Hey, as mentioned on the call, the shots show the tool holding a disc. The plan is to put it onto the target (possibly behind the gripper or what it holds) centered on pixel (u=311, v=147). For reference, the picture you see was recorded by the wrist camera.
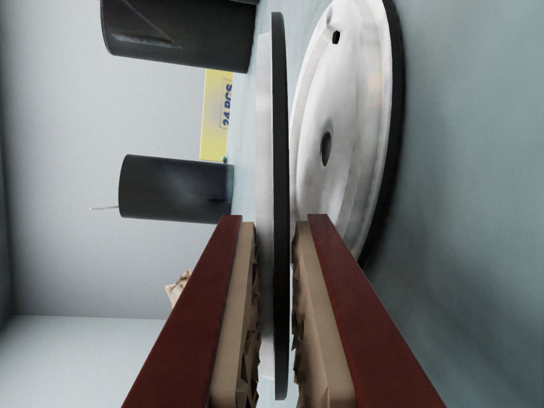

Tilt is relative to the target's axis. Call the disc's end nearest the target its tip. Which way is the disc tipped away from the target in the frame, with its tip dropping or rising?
rising
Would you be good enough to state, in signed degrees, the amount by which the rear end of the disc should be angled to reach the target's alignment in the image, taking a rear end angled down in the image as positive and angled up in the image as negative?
-6°
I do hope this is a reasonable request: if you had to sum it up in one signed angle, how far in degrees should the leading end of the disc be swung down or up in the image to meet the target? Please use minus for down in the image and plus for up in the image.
-6°
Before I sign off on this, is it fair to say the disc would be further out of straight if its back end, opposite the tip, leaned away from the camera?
Yes
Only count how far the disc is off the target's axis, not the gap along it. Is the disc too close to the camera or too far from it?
Too close
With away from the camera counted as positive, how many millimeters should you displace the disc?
16.4 mm
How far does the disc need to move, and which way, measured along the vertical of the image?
17.5 mm toward the top
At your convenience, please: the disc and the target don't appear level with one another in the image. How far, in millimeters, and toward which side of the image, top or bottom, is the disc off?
Toward the bottom, 17.5 mm
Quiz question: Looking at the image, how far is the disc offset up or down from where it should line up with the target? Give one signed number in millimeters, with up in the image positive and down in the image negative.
-17.5 mm
